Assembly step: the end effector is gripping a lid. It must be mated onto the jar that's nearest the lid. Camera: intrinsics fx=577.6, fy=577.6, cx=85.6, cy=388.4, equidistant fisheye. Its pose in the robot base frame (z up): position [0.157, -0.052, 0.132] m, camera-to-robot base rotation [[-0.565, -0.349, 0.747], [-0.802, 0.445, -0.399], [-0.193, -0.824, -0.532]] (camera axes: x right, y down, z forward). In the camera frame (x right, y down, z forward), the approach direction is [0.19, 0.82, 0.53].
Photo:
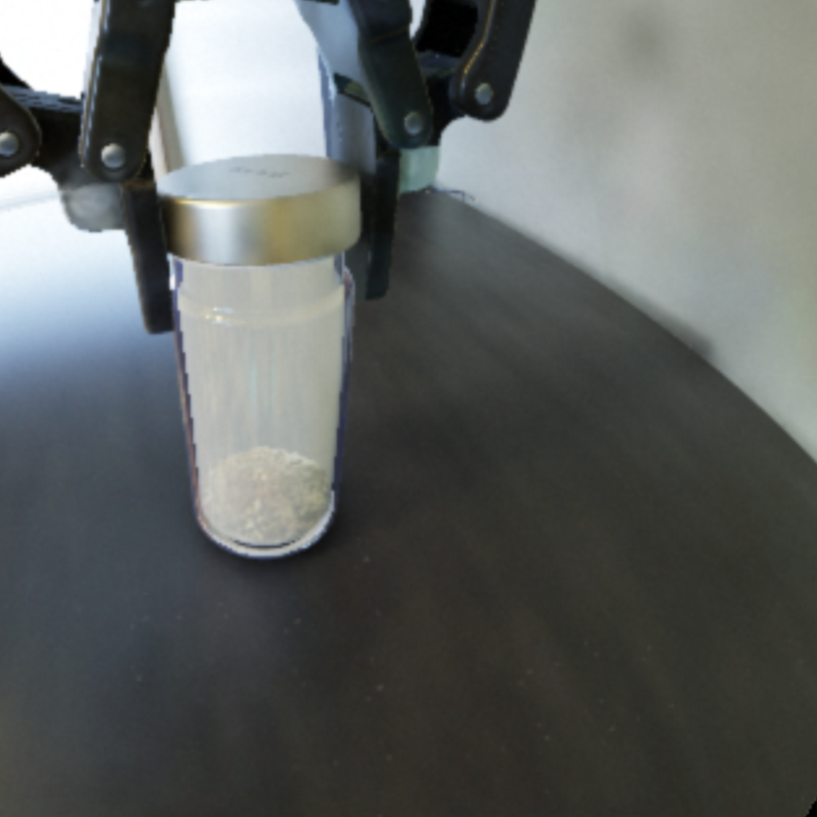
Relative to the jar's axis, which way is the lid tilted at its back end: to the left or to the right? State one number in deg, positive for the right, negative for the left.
-0.5
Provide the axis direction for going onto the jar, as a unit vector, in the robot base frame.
[0.00, 0.00, -1.00]
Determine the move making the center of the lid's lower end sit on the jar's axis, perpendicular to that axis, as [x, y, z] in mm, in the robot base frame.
[1.2, 0.2, 0.0]
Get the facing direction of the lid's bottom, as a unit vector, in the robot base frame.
[-0.02, 0.01, -1.00]
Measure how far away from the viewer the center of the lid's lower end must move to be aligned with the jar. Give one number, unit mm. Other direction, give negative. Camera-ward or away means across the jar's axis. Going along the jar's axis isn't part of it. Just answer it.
0.6
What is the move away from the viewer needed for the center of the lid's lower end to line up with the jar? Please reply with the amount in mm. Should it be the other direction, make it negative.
0.6
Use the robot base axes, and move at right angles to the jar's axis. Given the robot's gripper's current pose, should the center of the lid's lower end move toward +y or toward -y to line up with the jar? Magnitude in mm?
0.2 mm +y
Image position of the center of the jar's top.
(259, 273)
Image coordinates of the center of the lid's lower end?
(260, 232)
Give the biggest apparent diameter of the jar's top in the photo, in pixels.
180
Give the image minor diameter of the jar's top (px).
72
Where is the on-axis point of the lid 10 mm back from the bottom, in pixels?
(256, 189)
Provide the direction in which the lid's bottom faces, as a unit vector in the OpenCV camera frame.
[0.20, 0.83, 0.52]
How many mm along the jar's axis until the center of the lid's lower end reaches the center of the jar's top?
10.1 mm
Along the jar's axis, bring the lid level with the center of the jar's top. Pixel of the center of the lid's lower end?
(263, 274)
